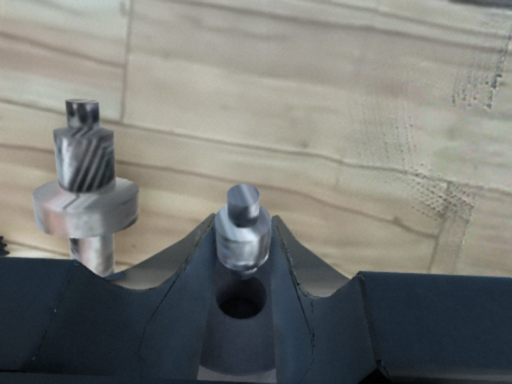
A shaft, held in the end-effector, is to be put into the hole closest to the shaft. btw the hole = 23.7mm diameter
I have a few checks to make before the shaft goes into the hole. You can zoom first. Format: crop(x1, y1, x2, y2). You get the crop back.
crop(120, 120, 350, 350)
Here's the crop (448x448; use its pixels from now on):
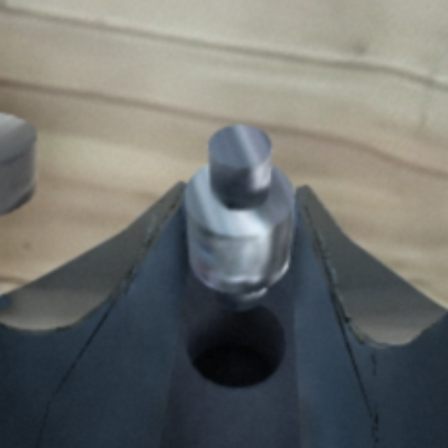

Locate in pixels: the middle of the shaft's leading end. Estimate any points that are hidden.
(239, 287)

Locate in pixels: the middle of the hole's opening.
(236, 340)

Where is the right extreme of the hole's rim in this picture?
(286, 345)

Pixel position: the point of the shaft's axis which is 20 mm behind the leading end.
(239, 228)

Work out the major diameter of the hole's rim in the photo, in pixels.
100

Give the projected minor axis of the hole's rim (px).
89

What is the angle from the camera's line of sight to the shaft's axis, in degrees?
37.2

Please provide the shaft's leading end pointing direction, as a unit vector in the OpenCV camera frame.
[-0.03, 0.76, 0.65]

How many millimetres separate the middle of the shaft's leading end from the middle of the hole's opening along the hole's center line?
14.9 mm

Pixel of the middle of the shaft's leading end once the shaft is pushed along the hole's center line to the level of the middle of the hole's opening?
(235, 322)

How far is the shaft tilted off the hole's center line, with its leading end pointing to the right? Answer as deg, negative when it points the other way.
3.5

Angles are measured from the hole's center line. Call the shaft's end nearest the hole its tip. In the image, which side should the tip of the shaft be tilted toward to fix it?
Left

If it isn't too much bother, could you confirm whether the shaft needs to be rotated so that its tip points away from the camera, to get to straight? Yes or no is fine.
Yes

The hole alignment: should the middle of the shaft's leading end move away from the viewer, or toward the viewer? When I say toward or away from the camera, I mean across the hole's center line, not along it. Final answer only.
toward

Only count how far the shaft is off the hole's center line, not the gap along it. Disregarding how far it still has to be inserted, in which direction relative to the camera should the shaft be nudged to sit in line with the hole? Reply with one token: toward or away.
toward
